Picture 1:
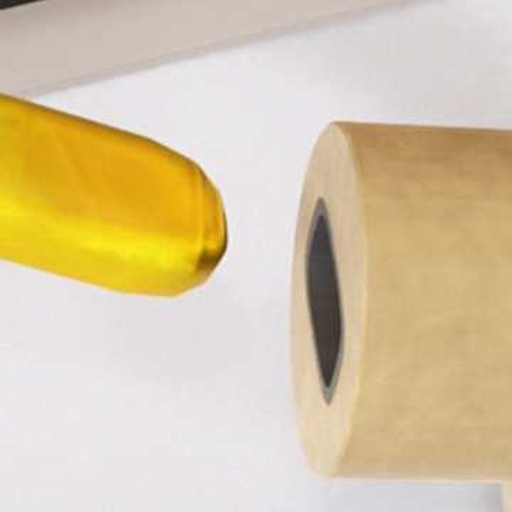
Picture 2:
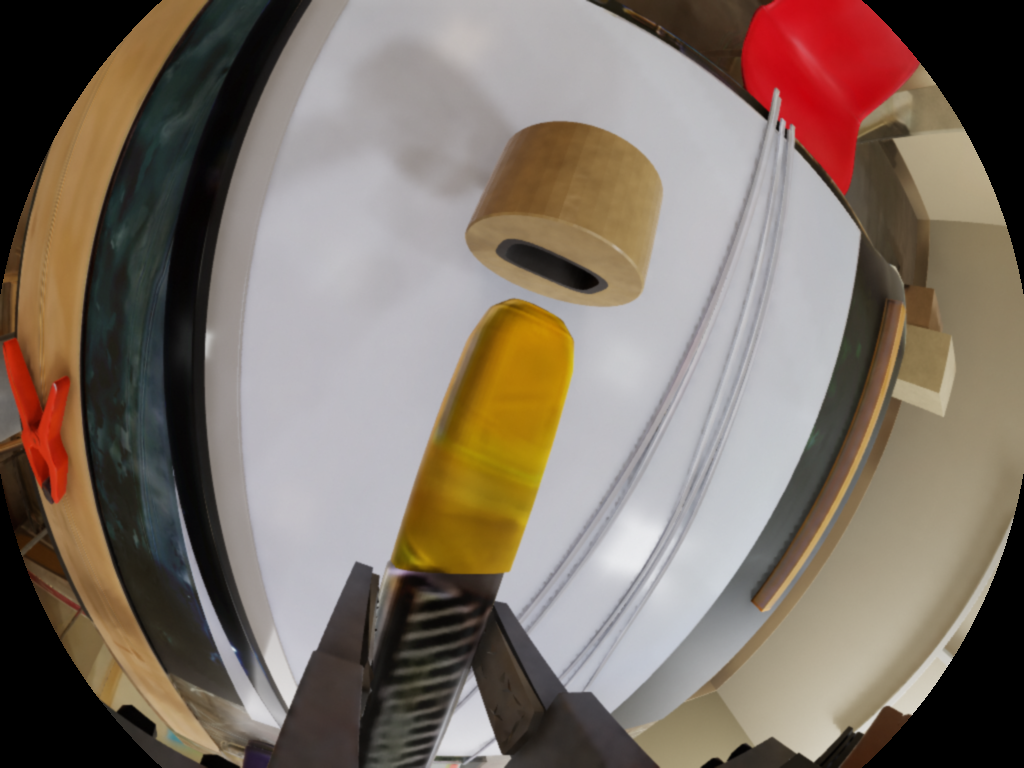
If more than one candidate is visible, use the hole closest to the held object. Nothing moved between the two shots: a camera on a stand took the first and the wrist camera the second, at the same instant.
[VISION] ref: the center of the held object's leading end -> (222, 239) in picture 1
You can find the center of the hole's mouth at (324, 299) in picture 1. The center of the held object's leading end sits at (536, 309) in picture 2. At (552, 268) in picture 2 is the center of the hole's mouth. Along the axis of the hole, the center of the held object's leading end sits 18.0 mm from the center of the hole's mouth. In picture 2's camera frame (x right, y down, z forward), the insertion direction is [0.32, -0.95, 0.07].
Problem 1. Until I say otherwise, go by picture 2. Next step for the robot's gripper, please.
Tilt the held object's rear end 15° away from the camera, pivoting on its leading end. Move the held object 10 mm away from the camera. Then push it straight in.
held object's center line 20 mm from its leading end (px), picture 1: (106, 206)
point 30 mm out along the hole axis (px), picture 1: (142, 293)
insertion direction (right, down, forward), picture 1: [0.96, 0.03, 0.27]
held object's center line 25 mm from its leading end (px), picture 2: (509, 391)
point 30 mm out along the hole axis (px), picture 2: (522, 356)
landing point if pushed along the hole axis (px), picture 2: (554, 254)
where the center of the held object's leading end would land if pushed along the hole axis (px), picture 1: (332, 244)

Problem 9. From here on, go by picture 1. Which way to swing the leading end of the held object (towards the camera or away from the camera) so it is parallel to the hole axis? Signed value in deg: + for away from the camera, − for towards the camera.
-8

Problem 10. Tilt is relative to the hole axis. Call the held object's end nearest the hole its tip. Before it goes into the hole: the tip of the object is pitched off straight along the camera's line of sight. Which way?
Away from the lens
